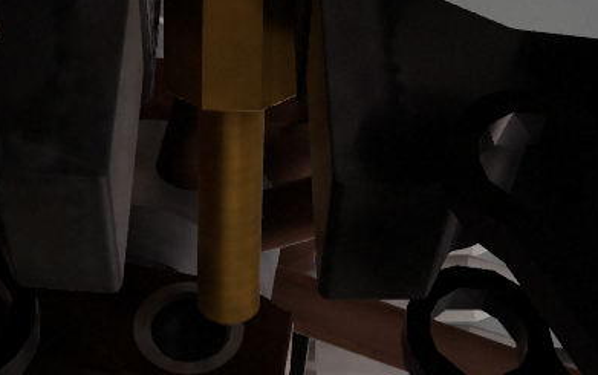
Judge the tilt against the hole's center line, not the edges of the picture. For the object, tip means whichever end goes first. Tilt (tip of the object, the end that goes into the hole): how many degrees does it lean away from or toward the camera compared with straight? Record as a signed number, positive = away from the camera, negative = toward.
-12°

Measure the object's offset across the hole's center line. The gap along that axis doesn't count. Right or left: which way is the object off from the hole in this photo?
It's off to the right.

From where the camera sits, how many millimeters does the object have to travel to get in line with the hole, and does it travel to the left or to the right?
3.2 mm, to the left
